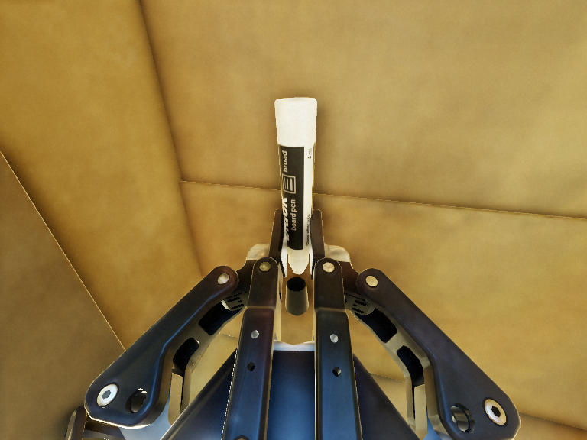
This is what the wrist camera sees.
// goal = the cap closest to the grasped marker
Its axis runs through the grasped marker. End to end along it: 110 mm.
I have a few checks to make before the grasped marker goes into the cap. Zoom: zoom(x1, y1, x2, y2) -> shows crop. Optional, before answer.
zoom(260, 180, 380, 300)
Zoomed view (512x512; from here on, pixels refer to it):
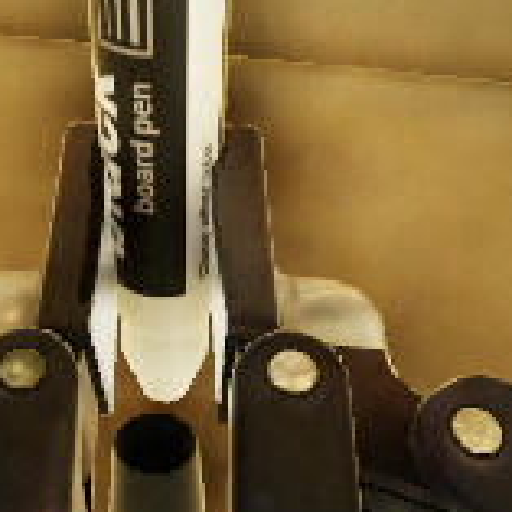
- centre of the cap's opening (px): (155, 443)
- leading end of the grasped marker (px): (165, 383)
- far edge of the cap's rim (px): (154, 414)
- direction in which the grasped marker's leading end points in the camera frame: [0.03, 0.82, 0.58]
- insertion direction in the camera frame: [0.03, 0.89, 0.45]
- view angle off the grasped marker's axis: 41 degrees
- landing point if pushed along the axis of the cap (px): (166, 438)
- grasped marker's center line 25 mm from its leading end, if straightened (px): (163, 262)
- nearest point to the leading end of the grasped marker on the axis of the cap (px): (153, 388)

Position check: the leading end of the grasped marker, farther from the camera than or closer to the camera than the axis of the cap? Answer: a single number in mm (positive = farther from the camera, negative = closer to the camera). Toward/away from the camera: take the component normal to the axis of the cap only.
1.1

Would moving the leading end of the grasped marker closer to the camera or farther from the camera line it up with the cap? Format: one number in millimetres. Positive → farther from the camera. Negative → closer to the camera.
-1.1

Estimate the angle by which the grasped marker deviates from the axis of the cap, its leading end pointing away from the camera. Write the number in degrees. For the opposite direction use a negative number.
8
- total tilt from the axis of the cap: 8 degrees
